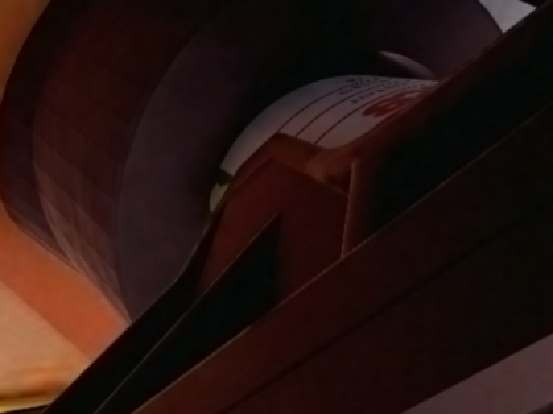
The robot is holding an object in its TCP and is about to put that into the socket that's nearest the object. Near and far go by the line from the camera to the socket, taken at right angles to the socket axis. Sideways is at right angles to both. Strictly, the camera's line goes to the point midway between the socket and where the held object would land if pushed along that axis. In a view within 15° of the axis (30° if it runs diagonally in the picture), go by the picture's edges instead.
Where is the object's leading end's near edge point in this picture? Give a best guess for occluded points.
(224, 157)

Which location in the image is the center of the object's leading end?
(358, 229)

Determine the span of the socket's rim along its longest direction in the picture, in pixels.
306

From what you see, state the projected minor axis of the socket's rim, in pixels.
242

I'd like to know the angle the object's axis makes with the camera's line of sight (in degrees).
25

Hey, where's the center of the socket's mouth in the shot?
(359, 204)

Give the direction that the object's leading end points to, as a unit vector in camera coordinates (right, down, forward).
[-0.45, -0.21, 0.87]

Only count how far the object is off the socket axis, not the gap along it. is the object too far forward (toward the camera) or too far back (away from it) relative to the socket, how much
too far forward, 5 mm

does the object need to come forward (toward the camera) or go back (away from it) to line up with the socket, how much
back, 5 mm

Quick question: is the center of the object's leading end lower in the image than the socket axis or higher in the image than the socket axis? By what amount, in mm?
5 mm lower

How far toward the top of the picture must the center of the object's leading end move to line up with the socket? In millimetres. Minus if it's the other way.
5

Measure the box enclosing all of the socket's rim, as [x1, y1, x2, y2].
[215, 50, 474, 344]

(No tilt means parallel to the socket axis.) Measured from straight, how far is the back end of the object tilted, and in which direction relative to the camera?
14°, toward the camera

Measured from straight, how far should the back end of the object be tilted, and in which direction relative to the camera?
14°, away from the camera

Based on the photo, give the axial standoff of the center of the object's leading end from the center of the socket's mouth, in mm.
10

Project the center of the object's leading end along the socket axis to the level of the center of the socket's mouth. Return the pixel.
(333, 215)
